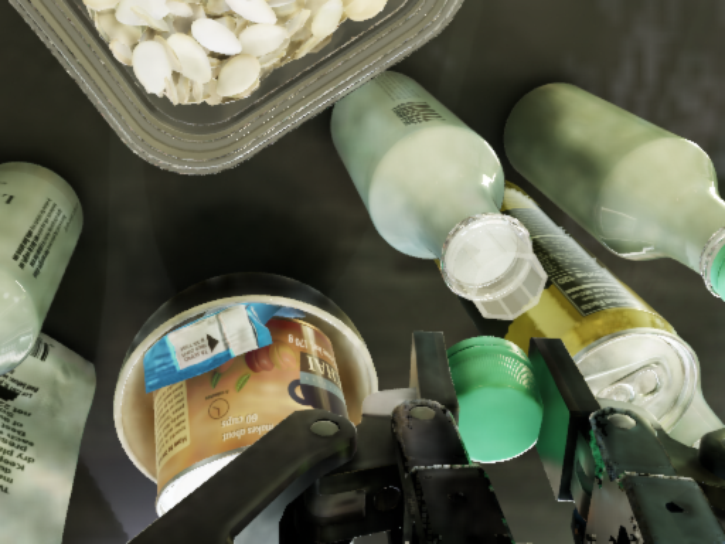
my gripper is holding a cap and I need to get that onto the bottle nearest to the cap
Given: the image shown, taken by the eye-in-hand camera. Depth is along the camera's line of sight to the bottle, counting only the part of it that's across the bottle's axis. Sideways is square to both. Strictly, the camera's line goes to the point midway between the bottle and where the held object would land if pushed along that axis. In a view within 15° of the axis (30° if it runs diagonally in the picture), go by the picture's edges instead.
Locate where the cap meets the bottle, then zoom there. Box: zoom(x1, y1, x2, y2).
zoom(320, 140, 630, 450)
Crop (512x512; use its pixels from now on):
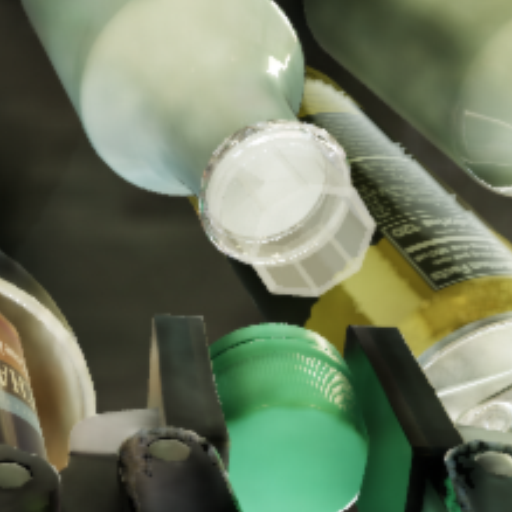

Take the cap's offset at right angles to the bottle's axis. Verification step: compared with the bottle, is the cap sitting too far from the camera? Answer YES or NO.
YES

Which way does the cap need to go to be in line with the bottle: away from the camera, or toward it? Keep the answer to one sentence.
It needs to go toward the camera.

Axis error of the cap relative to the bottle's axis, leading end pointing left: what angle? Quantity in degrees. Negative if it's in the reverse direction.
-11

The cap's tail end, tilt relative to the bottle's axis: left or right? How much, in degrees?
11 degrees left

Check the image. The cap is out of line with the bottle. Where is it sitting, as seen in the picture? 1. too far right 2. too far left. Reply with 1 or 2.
2

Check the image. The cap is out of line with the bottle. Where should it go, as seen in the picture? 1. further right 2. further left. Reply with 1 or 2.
1
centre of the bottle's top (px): x=312, y=241
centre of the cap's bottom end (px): x=267, y=389
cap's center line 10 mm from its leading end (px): x=276, y=432
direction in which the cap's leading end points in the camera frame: [0.02, -0.50, 0.86]
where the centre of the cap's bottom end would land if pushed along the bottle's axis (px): x=242, y=346
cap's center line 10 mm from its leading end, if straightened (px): x=290, y=429
